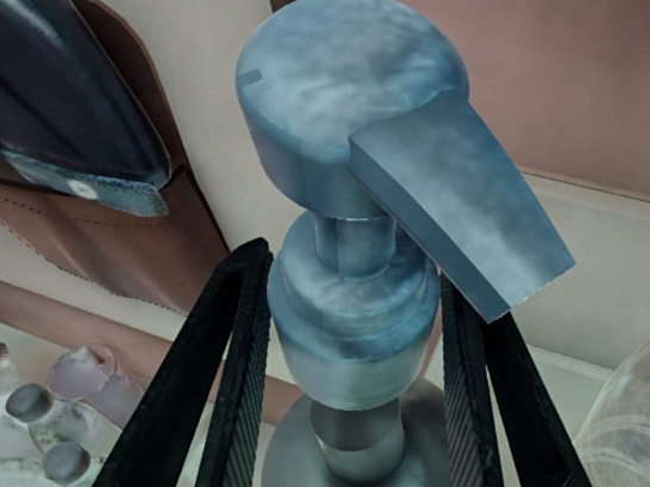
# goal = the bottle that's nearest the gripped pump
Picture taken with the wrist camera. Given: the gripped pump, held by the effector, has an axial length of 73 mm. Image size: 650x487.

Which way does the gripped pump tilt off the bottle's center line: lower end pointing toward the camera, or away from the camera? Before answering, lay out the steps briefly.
If it were straight, the gripped pump would be seen about 32° from end-on
It's seen about 24° from end-on
Its top leans 32 - 24 = 8° toward the camera, so its lower end points away from the camera
Answer: Away

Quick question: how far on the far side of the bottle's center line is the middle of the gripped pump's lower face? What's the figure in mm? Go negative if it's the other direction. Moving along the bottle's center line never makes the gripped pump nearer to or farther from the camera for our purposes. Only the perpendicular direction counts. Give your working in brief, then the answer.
Lower end at (355, 343), bottle at (354, 408)
Gap along the axis ≈ 35.4 mm
Pushed straight on, it lands at (371, 413)
Its miss has a component of 9.6 px toward the camera
Scale that way ≈ 3.48 px/mm
Offset = 9.6 / 3.48 = 2.8 mm
Answer: -2.8

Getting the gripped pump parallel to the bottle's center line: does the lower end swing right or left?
Right

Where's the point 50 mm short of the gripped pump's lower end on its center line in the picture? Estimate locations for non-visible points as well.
(355, 189)

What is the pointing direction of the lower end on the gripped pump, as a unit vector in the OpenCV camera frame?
[-0.12, 0.50, 0.86]

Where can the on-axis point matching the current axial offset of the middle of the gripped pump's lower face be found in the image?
(334, 337)
